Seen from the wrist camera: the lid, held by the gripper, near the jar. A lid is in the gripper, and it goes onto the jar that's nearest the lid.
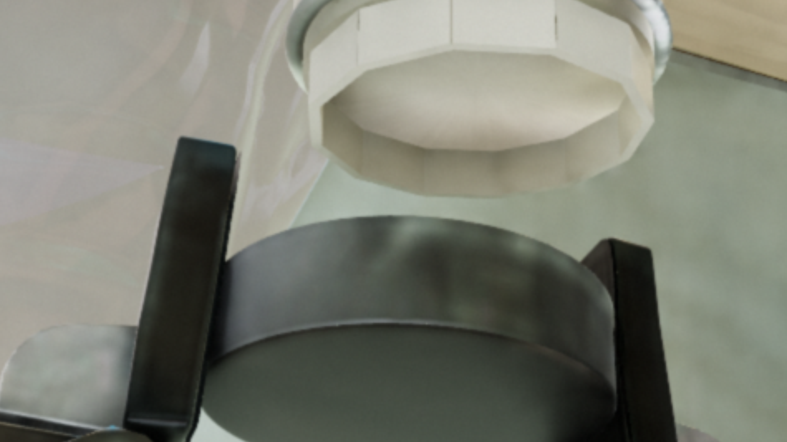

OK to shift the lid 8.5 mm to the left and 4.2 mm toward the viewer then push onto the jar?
Not yet. That move goes the wrong way. Swing the lid's rear end 10.9 degrees away from the viewer, pivoting on its leading end. Move the lid 8.5 mm to the right and 4.2 mm toward the viewer. Then slide it straight on.
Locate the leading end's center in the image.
(411, 321)
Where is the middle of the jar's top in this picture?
(478, 134)
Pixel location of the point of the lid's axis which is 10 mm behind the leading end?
(407, 395)
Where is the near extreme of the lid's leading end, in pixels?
(404, 213)
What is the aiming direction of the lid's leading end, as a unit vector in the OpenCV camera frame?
[0.02, -0.89, 0.46]
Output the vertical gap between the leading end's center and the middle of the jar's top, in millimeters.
23.6
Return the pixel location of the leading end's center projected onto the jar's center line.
(480, 311)
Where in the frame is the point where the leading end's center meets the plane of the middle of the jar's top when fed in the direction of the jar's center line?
(412, 148)
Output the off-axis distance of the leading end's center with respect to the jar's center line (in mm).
9.5
